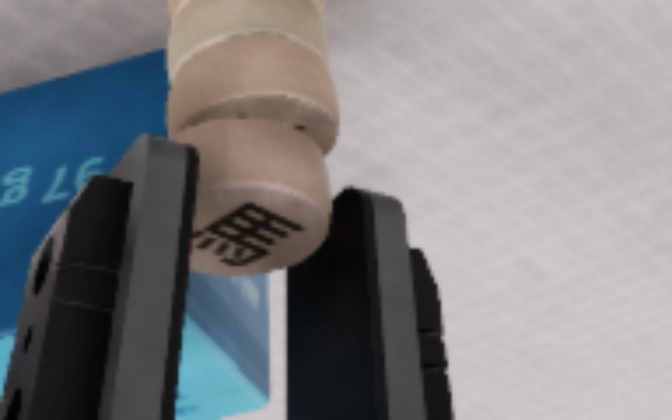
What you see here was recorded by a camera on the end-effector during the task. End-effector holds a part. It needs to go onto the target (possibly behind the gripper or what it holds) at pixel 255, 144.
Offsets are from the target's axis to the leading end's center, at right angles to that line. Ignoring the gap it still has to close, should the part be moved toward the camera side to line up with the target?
Yes
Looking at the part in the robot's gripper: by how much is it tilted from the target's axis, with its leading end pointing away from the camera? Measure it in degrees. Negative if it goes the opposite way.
2
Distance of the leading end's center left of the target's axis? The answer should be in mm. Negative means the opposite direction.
2.3
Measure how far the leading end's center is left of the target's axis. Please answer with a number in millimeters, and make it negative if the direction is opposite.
2.3
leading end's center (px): [240, 164]
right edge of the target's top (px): [340, 136]
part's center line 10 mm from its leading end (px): [238, 231]
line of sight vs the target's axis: 59°
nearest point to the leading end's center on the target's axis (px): [256, 158]
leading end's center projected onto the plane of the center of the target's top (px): [239, 150]
